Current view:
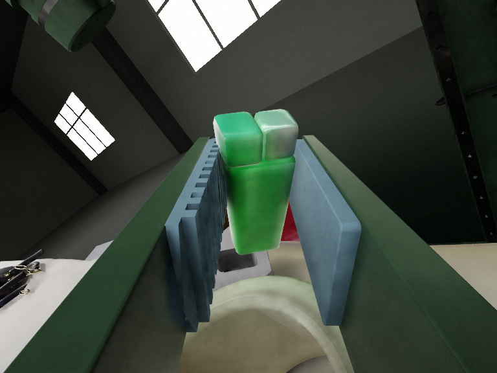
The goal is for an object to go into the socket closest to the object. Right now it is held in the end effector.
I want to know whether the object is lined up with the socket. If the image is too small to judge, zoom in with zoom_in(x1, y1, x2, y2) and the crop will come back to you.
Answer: zoom_in(150, 110, 380, 340)
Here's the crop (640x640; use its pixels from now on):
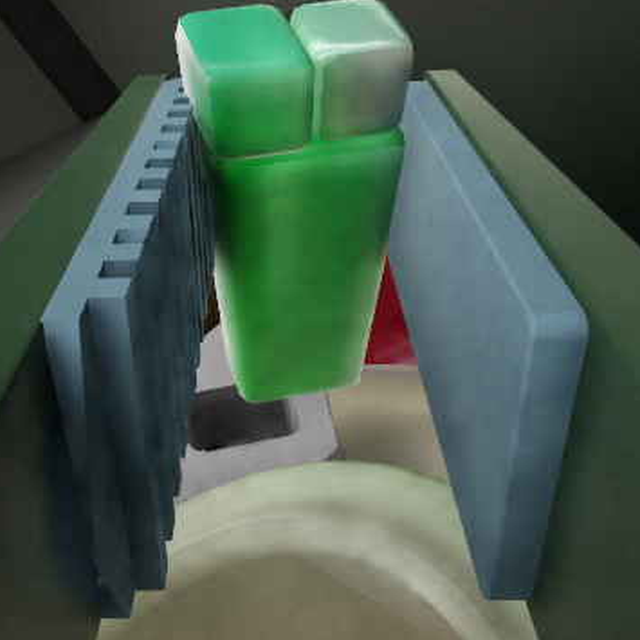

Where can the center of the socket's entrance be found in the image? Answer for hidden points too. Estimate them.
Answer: (237, 414)

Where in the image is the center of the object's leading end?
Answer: (292, 373)

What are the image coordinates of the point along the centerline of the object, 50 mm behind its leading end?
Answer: (302, 210)

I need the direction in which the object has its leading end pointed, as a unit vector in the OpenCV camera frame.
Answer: [0.00, 0.58, 0.81]

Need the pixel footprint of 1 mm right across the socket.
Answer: 4.7

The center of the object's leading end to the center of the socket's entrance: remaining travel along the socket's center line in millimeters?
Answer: 28.0 mm

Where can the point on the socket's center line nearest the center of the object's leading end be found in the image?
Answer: (220, 359)

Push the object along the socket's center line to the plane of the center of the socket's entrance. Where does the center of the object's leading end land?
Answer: (299, 427)

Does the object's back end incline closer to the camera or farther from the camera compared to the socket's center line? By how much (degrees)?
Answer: Closer, 1 degree

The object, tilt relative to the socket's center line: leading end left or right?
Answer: Left

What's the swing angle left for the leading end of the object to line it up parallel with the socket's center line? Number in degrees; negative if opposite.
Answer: -4

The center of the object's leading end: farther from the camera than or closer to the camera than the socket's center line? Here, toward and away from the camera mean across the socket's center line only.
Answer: Closer

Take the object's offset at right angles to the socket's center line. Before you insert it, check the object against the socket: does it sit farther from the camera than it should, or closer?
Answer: Closer

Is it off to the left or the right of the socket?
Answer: right

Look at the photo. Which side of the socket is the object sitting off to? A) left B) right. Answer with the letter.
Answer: B

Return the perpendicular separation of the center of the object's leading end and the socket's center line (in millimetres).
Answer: 13.6 mm
